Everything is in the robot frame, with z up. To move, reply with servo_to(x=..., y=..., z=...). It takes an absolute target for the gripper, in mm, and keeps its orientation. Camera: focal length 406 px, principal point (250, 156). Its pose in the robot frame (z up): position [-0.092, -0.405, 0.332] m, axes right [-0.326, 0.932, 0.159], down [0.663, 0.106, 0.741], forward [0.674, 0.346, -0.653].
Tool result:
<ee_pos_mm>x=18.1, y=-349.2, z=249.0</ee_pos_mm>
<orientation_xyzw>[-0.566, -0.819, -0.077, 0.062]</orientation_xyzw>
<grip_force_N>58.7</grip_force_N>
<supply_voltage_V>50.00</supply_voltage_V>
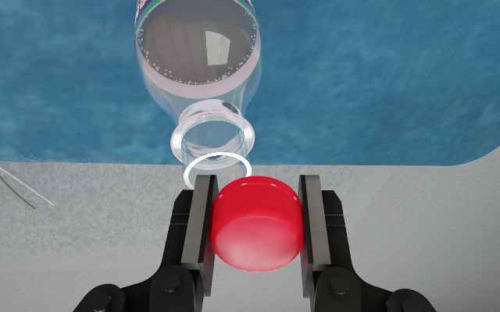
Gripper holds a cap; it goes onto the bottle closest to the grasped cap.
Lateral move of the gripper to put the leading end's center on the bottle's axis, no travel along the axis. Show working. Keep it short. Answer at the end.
Now at x=18.1, y=-349.2, z=249.0
Move by x=0.4, y=-12.7, z=0.0
x: 18.1 + 0.4 = 18.5
y: -349.2 - 12.7 = -361.9
z: 249.0 + 0.0 = 249.0
Answer: servo_to(x=18.5, y=-361.9, z=249.0)
